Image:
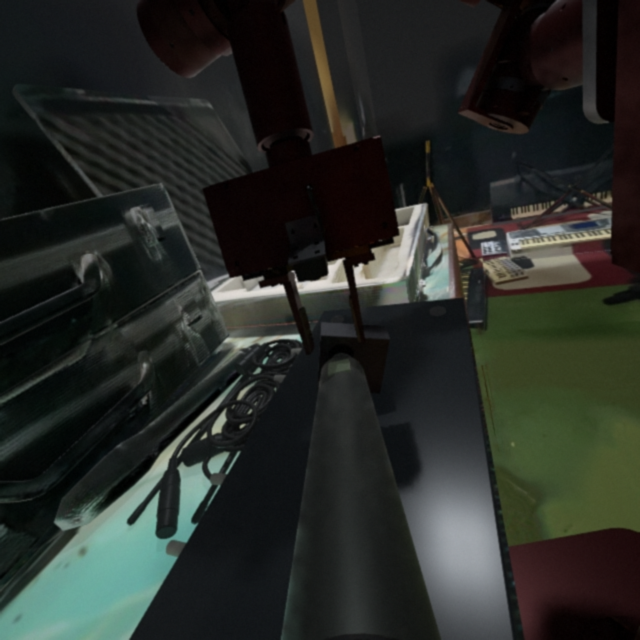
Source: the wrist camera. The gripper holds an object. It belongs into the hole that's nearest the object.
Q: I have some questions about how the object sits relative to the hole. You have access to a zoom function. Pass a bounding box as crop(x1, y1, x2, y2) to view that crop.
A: crop(260, 310, 410, 460)
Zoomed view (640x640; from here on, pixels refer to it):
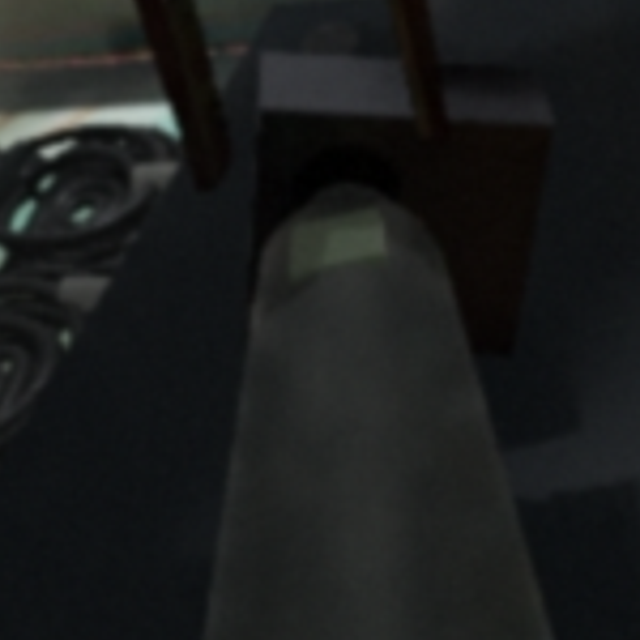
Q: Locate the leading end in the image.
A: (348, 231)
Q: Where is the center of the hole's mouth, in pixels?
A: (346, 191)
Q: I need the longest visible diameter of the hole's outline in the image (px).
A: 108 px
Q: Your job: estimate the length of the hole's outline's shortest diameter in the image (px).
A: 90 px
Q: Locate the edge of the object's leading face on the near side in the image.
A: (345, 182)
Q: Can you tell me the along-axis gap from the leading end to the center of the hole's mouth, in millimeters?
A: 19 mm
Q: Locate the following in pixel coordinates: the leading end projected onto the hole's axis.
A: (349, 238)
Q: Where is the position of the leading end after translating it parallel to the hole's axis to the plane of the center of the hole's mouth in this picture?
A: (345, 184)
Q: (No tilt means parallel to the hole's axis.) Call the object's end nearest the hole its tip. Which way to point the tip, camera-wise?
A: Toward the camera.
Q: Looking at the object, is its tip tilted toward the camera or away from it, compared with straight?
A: away
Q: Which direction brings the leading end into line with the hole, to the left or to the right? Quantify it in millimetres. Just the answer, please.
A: 0 mm
